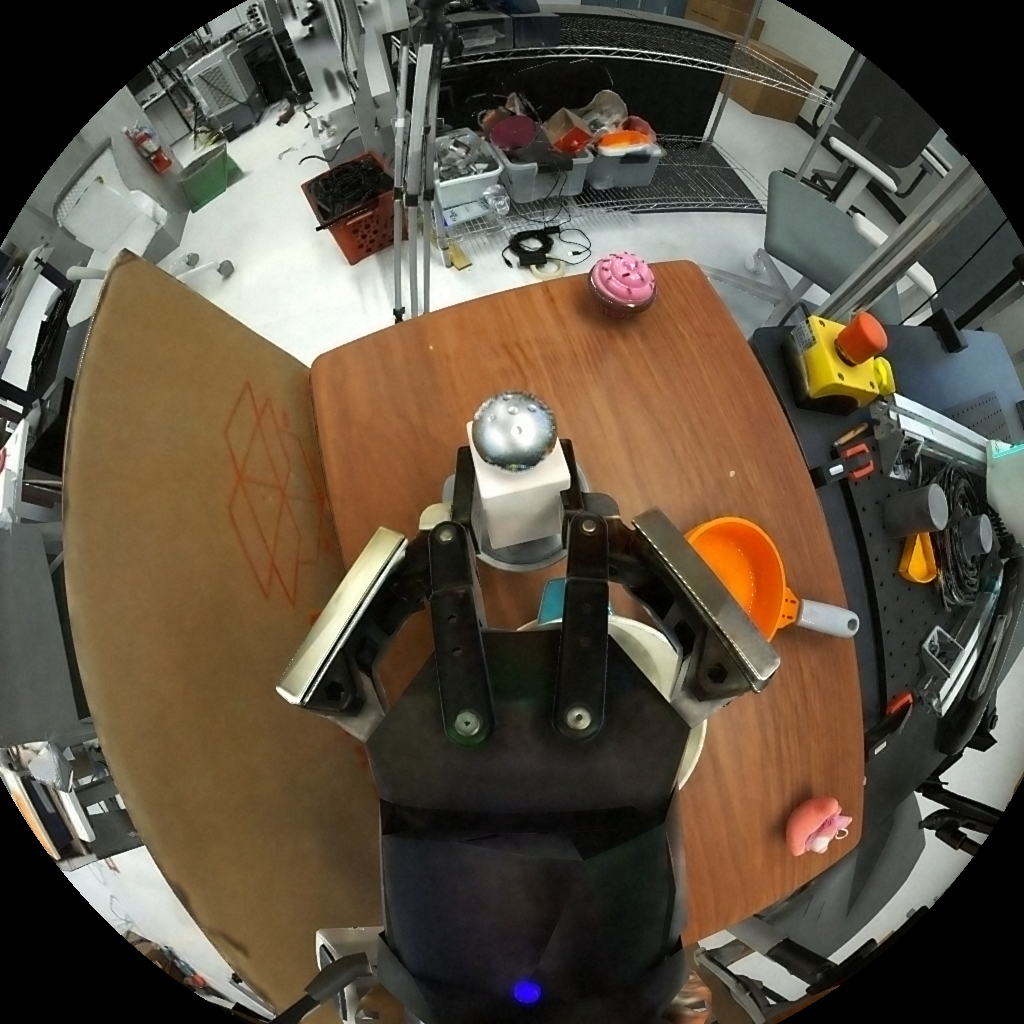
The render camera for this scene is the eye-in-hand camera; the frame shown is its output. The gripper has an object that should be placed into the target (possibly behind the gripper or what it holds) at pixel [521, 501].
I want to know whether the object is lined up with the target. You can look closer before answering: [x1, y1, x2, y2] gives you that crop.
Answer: [360, 370, 610, 620]
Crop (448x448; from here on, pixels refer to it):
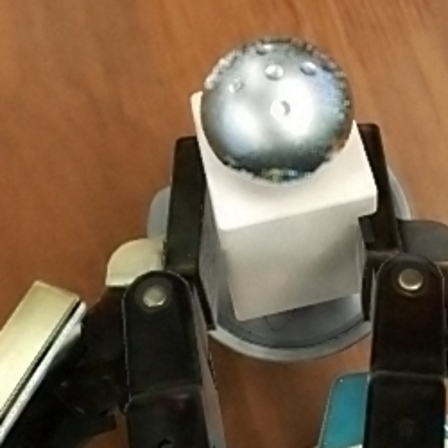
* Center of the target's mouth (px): [289, 235]
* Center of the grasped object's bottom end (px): [289, 242]
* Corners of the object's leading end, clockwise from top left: [209, 196], [338, 166], [374, 290], [237, 323]
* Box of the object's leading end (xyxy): [209, 166, 374, 323]
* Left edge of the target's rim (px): [176, 235]
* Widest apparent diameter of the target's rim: 226 px
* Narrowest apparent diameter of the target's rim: 217 px
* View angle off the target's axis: 11°
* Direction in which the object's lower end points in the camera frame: [0.06, 0.31, 0.95]
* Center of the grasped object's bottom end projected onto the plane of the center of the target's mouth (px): [289, 245]
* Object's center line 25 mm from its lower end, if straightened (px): [290, 221]
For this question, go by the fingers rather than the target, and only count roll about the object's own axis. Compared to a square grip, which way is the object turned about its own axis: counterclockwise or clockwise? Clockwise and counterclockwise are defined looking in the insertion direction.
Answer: Counterclockwise
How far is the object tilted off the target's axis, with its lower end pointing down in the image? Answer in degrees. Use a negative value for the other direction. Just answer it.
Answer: 9
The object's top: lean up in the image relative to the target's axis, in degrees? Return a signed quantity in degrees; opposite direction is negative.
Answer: 9
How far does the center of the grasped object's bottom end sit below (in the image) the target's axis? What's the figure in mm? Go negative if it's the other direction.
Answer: 2.7
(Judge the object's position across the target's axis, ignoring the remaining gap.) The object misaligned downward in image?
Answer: Yes
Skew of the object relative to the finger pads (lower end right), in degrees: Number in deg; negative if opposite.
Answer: -1
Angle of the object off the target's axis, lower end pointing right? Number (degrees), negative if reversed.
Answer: 2
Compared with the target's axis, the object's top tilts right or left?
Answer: Left
